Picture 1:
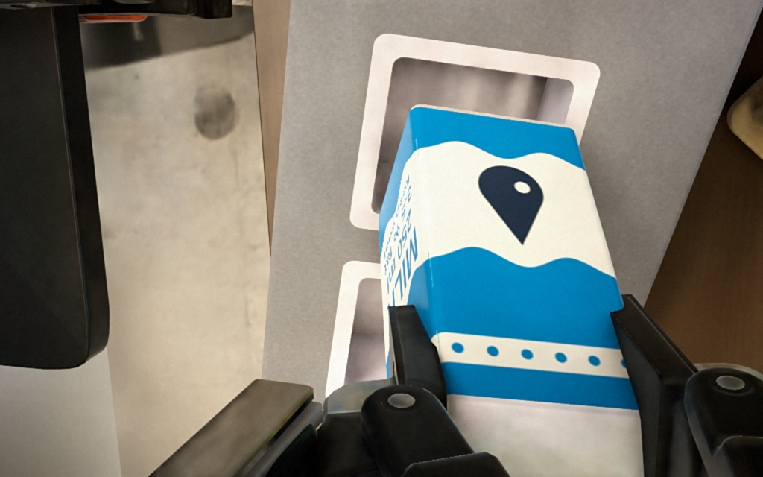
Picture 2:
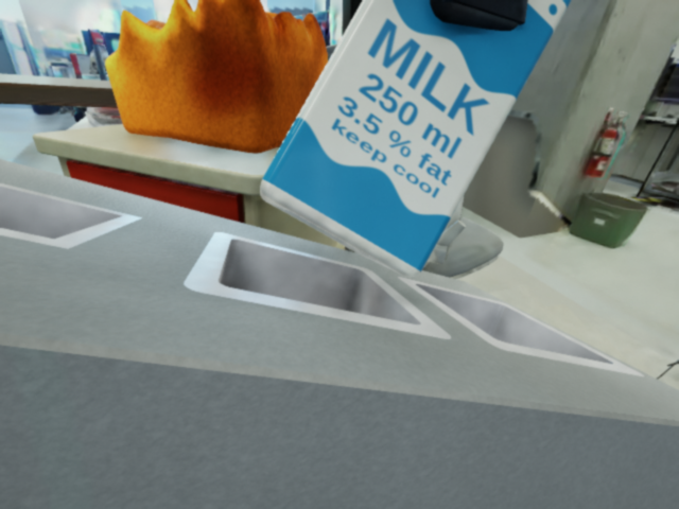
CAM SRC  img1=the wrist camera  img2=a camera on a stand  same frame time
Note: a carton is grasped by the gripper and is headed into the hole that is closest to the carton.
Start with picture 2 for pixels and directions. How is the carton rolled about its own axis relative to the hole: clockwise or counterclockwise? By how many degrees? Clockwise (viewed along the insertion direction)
Clockwise, 3°
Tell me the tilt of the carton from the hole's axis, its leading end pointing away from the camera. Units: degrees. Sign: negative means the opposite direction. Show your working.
If it were straight, the carton would be seen about 84° from end-on
It's seen about 92° from end-on
Its back end leans 92 - 84 = 8° away from the camera, so its leading end points towards the camera
Answer: -8
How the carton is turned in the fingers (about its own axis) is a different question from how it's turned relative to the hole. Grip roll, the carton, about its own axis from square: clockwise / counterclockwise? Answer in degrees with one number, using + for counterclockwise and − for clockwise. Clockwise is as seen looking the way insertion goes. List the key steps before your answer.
Across its leading end, its midline runs from (257, 195) to (383, 268)
Square in the fingers, that would run from (258, 195) to (377, 265)
So it's rolled about 12° clockwise
Answer: -12
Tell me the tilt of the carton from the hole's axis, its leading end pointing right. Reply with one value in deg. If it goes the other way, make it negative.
-12
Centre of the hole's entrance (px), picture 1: (468, 150)
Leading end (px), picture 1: (470, 171)
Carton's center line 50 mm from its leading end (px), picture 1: (496, 341)
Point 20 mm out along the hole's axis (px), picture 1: (474, 190)
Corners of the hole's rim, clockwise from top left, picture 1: (394, 55), (577, 80), (533, 234), (369, 213)
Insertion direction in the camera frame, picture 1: [0.02, -0.55, 0.83]
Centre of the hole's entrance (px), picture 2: (312, 275)
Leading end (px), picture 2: (324, 234)
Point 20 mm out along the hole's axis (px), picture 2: (334, 202)
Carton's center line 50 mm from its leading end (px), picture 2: (418, 67)
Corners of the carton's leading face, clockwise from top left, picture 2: (256, 191), (416, 283), (362, 258), (257, 198)
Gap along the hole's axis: 11.4 mm
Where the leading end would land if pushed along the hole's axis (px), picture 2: (312, 275)
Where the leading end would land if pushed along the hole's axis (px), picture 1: (467, 149)
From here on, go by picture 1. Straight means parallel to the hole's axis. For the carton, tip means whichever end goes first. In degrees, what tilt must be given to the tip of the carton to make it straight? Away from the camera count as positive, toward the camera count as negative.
+15°
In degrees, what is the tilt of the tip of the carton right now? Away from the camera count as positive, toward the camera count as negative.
-15°
